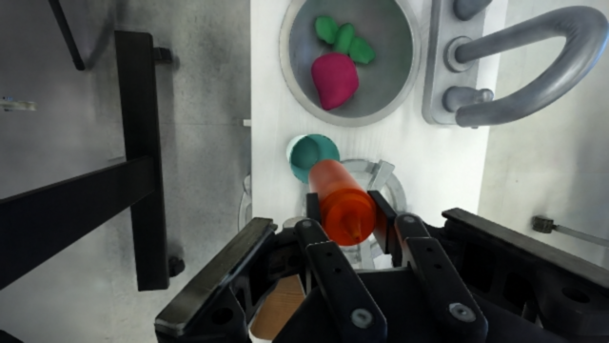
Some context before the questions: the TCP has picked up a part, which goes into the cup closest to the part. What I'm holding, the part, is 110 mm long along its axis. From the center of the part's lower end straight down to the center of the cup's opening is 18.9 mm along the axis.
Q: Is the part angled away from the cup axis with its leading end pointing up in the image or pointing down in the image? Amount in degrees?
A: up, 3.8 deg

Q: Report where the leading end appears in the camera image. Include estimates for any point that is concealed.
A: (327, 178)

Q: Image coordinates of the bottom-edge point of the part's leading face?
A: (327, 196)

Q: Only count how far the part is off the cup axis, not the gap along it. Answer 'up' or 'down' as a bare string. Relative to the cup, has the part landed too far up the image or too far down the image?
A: down

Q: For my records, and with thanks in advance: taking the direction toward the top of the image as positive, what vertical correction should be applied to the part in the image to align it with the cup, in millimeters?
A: +13 mm

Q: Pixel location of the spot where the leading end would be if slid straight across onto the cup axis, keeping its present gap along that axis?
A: (319, 163)

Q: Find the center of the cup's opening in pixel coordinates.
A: (315, 160)

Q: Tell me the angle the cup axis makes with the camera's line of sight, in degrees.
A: 14.2 deg

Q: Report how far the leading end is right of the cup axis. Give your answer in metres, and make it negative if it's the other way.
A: +0.007

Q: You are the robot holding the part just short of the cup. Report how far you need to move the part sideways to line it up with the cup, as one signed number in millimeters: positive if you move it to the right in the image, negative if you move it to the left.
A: -7 mm

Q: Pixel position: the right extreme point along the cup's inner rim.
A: (338, 159)

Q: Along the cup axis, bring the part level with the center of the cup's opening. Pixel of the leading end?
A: (322, 174)

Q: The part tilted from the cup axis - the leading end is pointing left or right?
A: right
